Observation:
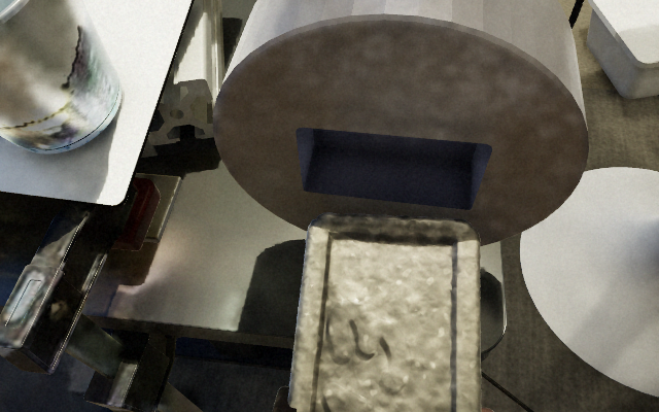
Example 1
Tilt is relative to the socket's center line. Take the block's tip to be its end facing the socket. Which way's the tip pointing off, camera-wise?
Toward the camera.
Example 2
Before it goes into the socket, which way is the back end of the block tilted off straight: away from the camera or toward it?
The back end is tilted 15.8° away from the camera.
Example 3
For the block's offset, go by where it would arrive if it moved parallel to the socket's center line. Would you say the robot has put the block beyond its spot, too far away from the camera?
Yes
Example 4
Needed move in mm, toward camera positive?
17 mm
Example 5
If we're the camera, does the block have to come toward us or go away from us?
toward us
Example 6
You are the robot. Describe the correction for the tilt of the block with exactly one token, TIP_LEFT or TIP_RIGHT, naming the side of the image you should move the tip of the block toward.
TIP_RIGHT
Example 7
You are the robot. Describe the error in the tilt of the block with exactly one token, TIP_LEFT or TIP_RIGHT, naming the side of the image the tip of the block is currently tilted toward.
TIP_LEFT
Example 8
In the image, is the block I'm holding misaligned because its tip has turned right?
No
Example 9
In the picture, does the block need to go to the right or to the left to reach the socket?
It needs to go to the left.
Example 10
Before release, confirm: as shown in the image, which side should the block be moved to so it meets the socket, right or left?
Left
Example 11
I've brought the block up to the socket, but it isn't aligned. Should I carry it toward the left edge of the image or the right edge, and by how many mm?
The left edge, 3 mm
